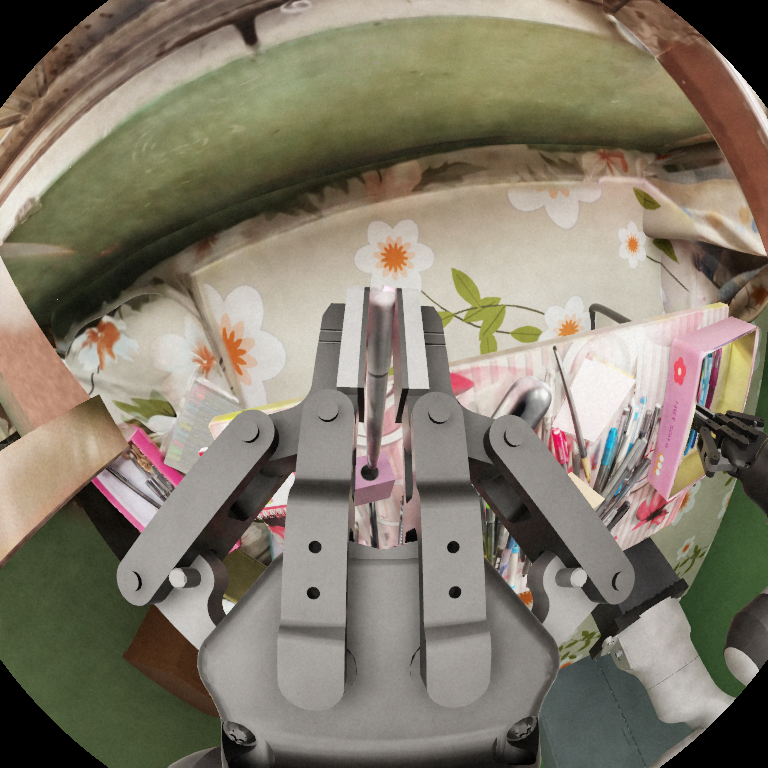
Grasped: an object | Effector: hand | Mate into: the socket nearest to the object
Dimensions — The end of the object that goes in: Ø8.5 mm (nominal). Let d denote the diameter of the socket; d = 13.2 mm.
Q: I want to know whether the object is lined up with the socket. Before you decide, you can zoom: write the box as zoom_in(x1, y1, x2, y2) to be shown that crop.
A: zoom_in(320, 430, 420, 530)
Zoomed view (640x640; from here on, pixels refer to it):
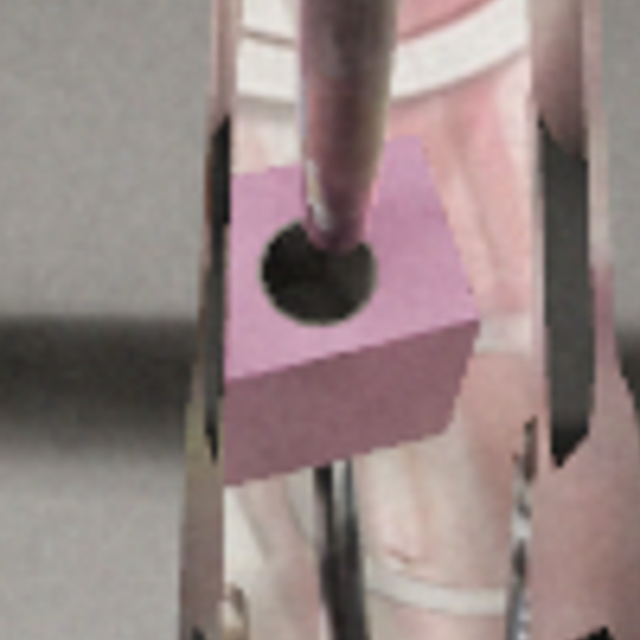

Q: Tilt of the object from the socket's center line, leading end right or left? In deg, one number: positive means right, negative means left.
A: 1

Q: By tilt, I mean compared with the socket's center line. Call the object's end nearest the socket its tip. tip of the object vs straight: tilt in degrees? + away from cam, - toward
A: +4°

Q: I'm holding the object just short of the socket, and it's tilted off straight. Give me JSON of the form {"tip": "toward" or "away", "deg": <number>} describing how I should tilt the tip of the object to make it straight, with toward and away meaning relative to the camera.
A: {"tip": "toward", "deg": 4}

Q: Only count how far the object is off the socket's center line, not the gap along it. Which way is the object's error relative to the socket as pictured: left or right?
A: Right
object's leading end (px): [336, 227]
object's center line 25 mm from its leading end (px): [340, 147]
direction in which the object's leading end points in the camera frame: [-0.05, 0.55, 0.83]
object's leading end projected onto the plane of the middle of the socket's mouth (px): [331, 265]
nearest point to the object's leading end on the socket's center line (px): [322, 233]
